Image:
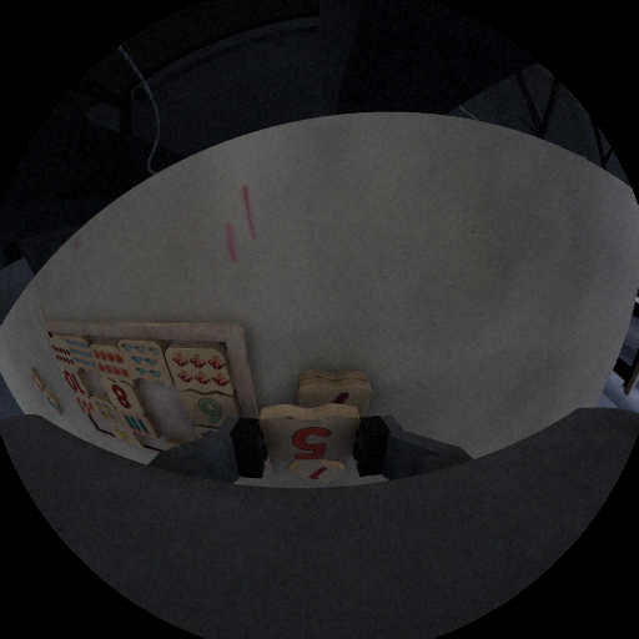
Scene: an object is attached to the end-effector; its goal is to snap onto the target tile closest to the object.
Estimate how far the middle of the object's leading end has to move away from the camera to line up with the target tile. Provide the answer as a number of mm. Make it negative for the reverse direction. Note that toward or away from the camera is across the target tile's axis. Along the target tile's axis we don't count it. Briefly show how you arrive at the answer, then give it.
Leading end at (309, 429), target tile at (333, 406)
Gap along the axis ≈ 24.5 mm
Pushed straight on, it lands at (310, 389)
Its miss has a component of 18.5 px closer to the camera
Scale that way ≈ 1.48 px/mm
Offset = 18.5 / 1.48 = 12.5 mm
Answer: 12.5
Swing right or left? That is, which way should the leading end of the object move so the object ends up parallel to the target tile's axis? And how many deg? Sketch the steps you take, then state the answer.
Leading end at (309, 429)
10 mm back along its center line: (310, 449)
If it were straight, that would be at (309, 449)
The difference has a component of 0.7 px right
At about 2.79 px/mm, that's 0.7 / 2.79 = 0.3 mm
Its tail end leans asin(0.3 / 10) = 2° that way, so its leading end points left
Answer: 2° right
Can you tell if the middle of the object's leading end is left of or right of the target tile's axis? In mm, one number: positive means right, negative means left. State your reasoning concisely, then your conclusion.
Leading end at (309, 429), target tile at (333, 406)
Gap along the axis ≈ 24.5 mm
Pushed straight on, it lands at (310, 389)
Its miss has a component of 22.9 px left
Scale that way ≈ 2.07 px/mm
Offset = 22.9 / 2.07 = 11.1 mm
Answer: -11.1
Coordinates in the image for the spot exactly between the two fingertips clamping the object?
(309, 433)
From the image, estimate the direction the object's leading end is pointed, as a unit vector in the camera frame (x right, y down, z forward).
[-0.05, -0.38, 0.92]
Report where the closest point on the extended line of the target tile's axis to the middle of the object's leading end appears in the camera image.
(338, 445)
